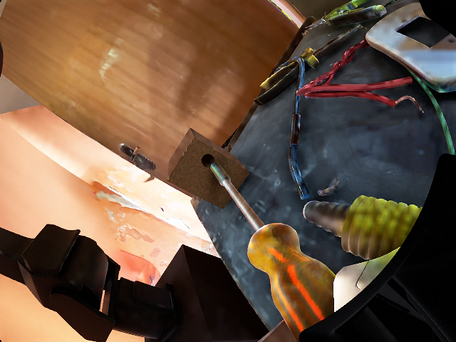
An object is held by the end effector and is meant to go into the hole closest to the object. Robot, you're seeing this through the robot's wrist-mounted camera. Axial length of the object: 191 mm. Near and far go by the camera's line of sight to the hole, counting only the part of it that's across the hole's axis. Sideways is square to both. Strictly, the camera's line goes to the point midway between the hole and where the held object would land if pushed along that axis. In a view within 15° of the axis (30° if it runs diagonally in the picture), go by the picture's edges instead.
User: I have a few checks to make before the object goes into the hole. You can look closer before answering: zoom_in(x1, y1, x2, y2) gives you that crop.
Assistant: zoom_in(160, 110, 260, 210)
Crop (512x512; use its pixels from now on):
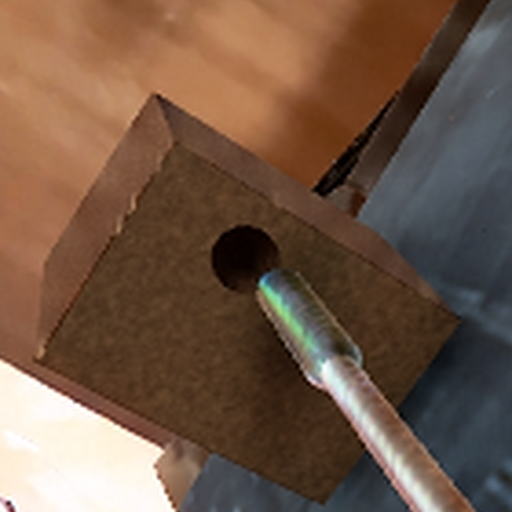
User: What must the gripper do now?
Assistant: Swing the object's rear end 3° left and 3° to the near side, pivoting on its leading end. Move the object 3.0 mm left and 7.9 mm to the near side. Then push it straight in.
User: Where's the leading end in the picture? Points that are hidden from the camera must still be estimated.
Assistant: (281, 290)
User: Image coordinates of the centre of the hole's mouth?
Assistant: (245, 260)
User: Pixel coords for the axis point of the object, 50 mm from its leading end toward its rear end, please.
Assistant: (377, 426)
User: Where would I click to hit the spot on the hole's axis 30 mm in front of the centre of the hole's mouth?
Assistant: (278, 325)
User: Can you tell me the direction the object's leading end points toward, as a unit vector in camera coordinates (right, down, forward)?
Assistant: [-0.31, -0.38, 0.87]
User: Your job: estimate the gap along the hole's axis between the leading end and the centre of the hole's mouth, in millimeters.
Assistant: 0.5 mm
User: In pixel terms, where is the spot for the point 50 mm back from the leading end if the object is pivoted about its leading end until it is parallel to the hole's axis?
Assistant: (354, 421)
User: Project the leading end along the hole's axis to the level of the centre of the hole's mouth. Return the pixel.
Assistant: (280, 289)
